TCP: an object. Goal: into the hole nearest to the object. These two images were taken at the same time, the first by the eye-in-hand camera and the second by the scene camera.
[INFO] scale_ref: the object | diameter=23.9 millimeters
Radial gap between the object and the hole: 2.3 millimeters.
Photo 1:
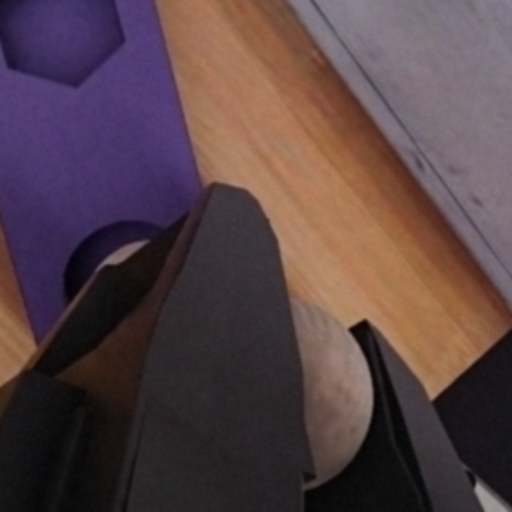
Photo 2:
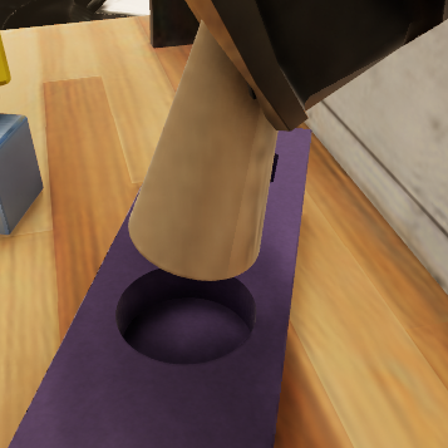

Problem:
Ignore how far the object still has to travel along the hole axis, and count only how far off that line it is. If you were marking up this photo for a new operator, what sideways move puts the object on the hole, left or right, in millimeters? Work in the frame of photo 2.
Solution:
Left, 1.9 mm
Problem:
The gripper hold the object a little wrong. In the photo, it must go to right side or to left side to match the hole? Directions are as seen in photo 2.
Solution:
Left side
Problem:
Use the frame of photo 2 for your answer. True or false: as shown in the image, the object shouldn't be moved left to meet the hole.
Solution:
False
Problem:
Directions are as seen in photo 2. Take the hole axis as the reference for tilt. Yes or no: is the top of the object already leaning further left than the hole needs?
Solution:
no
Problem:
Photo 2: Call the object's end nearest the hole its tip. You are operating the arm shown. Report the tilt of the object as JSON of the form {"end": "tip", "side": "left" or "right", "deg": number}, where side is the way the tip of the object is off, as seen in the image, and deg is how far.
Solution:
{"end": "tip", "side": "left", "deg": 12}
